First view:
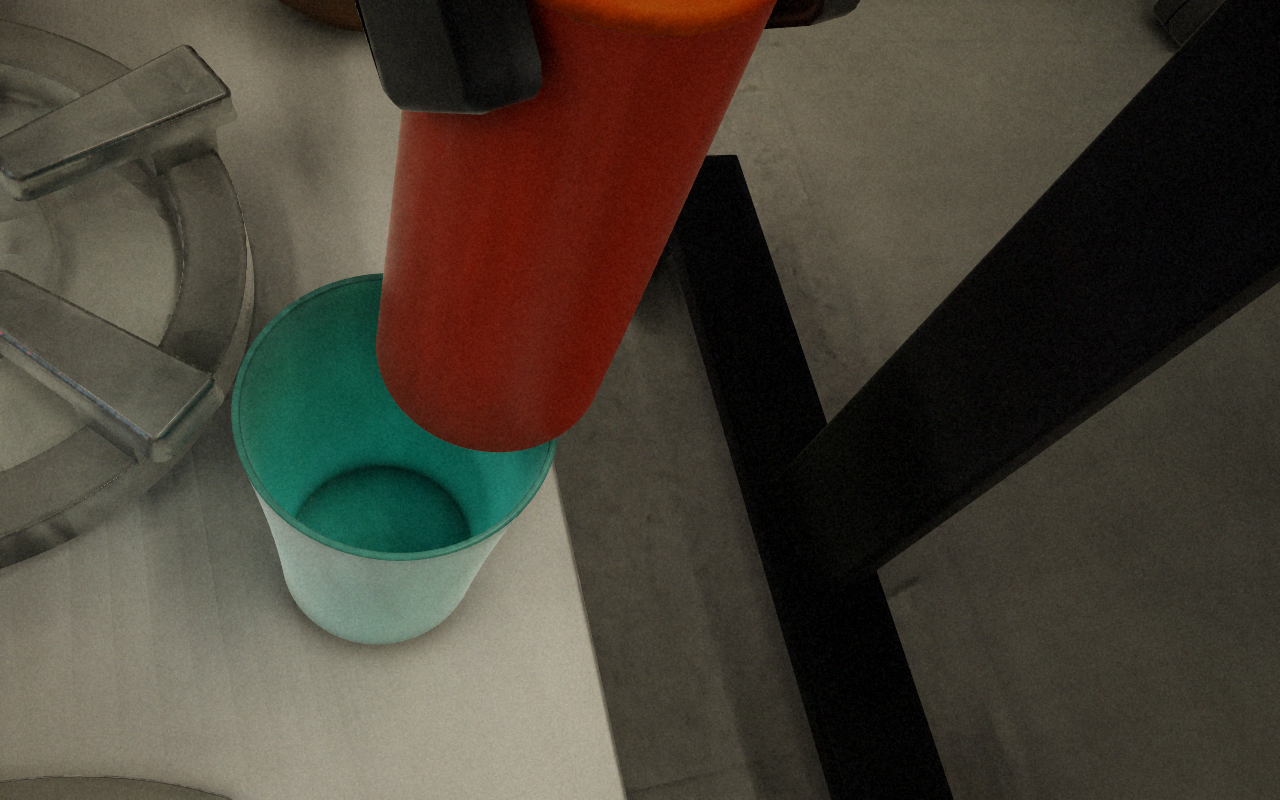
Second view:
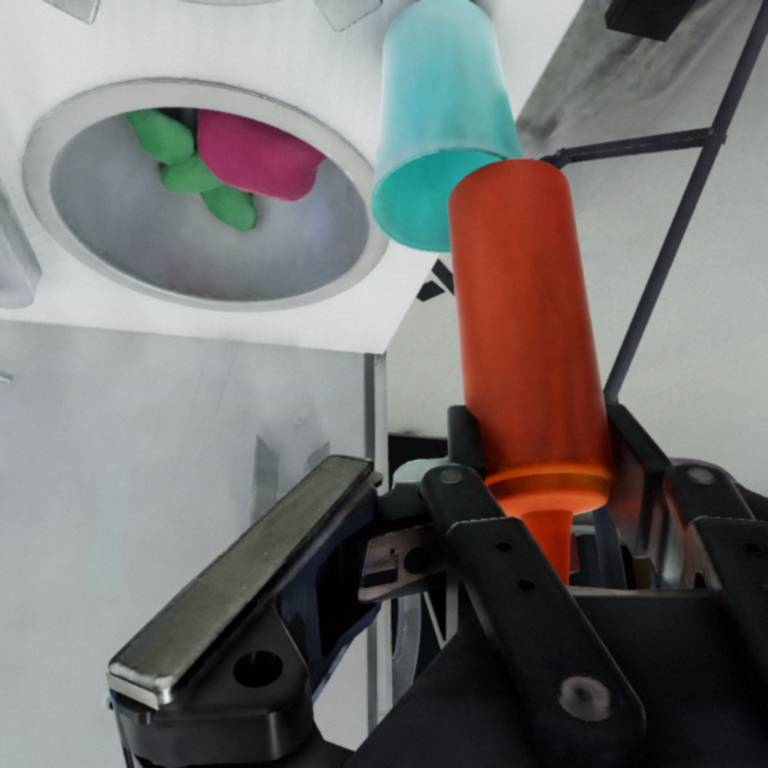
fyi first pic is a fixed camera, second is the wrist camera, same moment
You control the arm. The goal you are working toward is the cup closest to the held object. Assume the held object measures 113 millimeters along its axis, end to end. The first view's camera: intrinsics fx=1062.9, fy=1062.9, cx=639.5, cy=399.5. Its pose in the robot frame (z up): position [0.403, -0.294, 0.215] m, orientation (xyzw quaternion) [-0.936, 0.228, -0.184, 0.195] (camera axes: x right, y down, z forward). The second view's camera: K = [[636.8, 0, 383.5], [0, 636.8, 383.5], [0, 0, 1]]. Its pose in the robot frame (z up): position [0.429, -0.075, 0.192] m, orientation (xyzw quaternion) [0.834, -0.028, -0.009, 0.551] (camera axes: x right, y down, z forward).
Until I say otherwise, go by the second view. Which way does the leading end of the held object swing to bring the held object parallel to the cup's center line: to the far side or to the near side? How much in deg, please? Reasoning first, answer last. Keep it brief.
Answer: Leading end at (507, 198)
50 mm back along its center line: (525, 350)
If it were straight, that would be at (524, 350)
The difference has a component of 0.2 px to the far side
At about 1.62 px/mm, that's 0.2 / 1.62 = 0.1 mm
Its tail end leans asin(0.1 / 50) = 0° that way
Answer: 0 degrees
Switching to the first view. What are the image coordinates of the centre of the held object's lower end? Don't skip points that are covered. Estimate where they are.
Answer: (491, 353)
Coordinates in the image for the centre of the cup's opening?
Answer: (401, 406)
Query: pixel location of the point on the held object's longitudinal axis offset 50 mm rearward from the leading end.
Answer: (550, 147)
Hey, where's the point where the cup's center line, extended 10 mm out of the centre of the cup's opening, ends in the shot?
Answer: (406, 375)
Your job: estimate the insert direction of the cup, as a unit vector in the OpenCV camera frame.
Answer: [-0.25, 0.45, 0.86]
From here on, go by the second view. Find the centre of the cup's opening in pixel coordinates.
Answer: (450, 206)
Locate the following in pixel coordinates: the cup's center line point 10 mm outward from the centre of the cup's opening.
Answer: (452, 234)
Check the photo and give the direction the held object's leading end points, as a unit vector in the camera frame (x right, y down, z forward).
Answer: [-0.02, -0.92, 0.39]
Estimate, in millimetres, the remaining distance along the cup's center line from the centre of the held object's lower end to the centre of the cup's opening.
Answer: 0.4 mm
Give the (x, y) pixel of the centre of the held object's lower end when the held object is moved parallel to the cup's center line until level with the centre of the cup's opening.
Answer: (507, 197)
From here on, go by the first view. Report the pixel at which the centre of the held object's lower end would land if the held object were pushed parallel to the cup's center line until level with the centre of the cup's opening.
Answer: (490, 354)
